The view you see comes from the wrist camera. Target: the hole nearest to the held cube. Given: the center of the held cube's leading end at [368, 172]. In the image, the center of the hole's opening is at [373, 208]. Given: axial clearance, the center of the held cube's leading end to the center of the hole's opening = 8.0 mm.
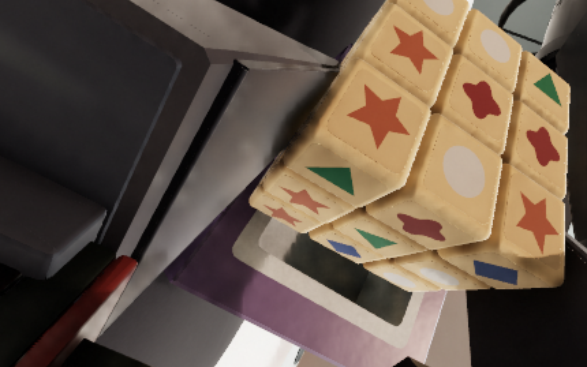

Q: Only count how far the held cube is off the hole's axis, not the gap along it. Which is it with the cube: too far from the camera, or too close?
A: Too close to the camera, 4.8 mm.
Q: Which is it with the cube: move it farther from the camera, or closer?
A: Move it farther from the camera, 4.8 mm.
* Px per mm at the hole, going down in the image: 2.8
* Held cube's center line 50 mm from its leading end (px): [459, 113]
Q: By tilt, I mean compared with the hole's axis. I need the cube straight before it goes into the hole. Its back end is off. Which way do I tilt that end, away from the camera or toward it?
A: Away from the camera.
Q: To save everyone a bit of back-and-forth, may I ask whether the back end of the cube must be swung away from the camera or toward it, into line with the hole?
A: Away
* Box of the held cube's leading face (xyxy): [245, 71, 450, 293]
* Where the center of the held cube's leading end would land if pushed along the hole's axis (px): [357, 174]
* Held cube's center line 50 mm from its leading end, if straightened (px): [476, 144]
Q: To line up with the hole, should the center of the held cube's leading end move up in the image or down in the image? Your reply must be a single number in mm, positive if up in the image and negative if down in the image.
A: -12.7
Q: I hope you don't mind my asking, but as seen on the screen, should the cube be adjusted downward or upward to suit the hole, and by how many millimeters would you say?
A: Downward, 12.7 mm
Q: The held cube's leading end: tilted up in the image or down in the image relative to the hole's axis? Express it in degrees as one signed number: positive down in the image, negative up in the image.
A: 8.9
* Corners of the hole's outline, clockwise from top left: [350, 98], [452, 184], [399, 330], [254, 244]
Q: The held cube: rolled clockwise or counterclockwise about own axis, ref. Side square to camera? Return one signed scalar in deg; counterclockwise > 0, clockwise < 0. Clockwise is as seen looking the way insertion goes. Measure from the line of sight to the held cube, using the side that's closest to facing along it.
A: 29.3
